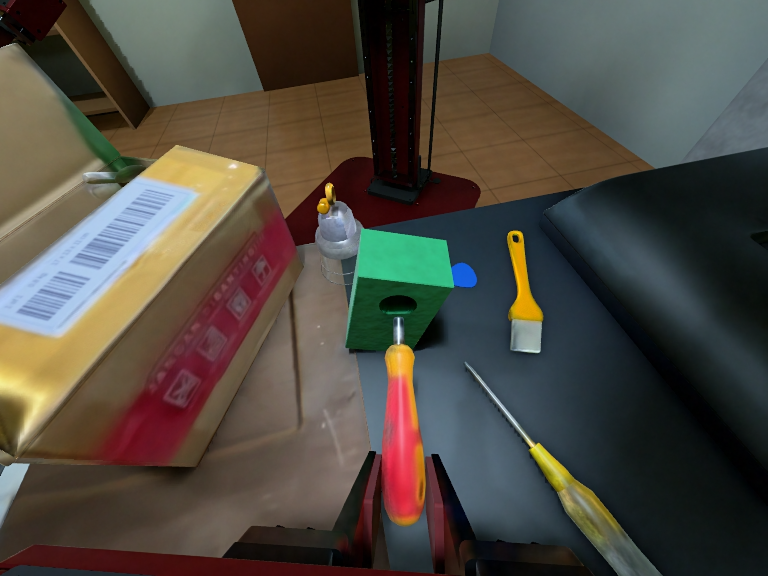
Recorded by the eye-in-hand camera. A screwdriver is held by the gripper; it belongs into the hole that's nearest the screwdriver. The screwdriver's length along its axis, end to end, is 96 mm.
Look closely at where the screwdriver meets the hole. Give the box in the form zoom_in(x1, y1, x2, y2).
zoom_in(310, 260, 480, 430)
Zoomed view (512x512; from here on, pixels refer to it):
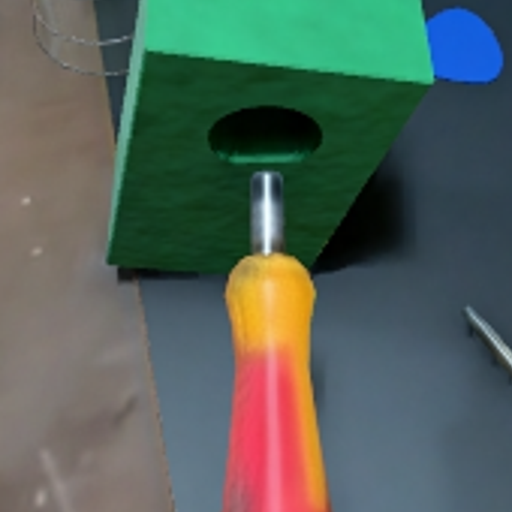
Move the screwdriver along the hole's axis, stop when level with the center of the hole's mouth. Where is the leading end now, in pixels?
[265, 144]
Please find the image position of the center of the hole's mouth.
[264, 138]
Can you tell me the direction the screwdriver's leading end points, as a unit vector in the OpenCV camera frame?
[-0.01, -0.92, 0.39]
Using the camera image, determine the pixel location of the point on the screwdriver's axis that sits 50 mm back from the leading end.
[274, 458]
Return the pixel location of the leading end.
[266, 175]
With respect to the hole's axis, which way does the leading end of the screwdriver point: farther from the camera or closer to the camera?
Closer
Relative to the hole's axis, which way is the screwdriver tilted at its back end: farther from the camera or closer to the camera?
Farther
